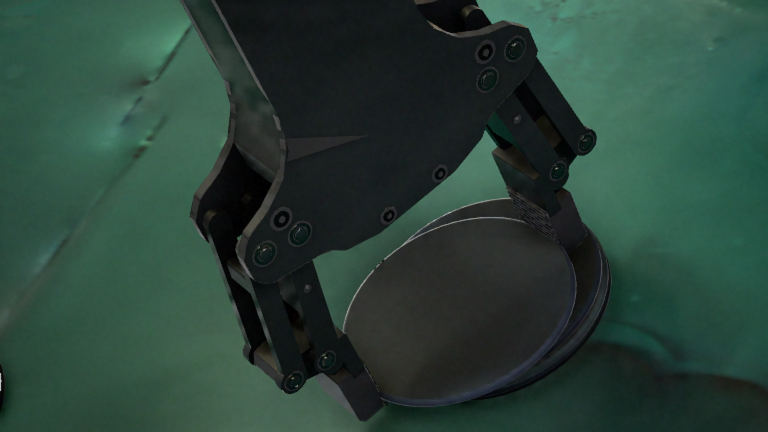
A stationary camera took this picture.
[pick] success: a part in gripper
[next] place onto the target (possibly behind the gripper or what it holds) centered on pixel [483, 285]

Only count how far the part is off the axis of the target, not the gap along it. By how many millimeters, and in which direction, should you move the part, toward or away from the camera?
9.5 mm away from the camera
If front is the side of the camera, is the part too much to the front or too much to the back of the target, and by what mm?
Too much to the front, 9.5 mm.
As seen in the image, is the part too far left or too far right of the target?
Too far left
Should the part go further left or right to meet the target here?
right
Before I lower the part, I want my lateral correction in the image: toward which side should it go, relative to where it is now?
The right.
